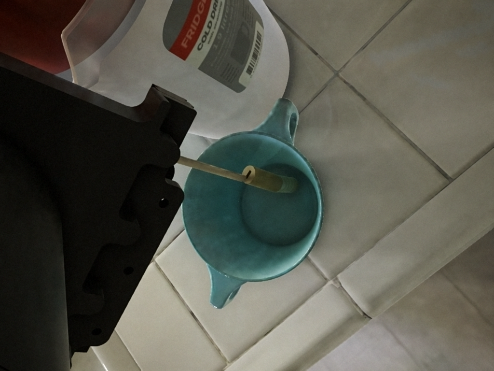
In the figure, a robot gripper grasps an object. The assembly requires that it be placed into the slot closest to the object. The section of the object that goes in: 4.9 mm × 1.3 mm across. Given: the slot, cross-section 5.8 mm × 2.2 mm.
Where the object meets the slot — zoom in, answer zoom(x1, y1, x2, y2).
zoom(190, 140, 290, 240)
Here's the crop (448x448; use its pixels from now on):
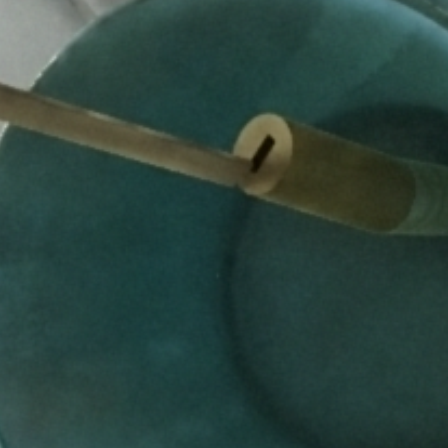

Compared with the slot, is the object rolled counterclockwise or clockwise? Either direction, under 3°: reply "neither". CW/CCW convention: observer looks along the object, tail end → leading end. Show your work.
Across its leading end, its midline runs from [230, 184] to [252, 162]
Matched to the slot, that would run from [232, 187] to [250, 159]
So it's rolled about 15° clockwise
=> clockwise

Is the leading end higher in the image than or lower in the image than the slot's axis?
lower

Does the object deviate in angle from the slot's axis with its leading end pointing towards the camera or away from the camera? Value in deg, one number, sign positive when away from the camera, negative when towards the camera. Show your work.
If it were straight, the object would be seen about 47° from end-on
It's seen about 45° from end-on
Its tail end leans 47 - 45 = 2° towards the camera, so its leading end points away from the camera
=> 2

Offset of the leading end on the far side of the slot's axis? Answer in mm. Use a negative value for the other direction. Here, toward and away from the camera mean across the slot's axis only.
2.7

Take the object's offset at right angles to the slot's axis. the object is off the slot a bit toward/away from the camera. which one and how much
away, 2.7 mm

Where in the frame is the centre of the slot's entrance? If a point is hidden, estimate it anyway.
[261, 154]

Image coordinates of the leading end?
[241, 173]

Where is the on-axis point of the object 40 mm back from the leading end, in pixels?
[23, 108]

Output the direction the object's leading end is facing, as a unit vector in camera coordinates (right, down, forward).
[0.67, 0.19, 0.72]

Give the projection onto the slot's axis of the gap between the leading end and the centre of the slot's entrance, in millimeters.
0.1 mm

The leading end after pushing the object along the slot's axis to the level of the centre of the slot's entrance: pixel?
[241, 173]

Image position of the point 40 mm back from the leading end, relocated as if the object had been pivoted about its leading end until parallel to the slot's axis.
[17, 102]
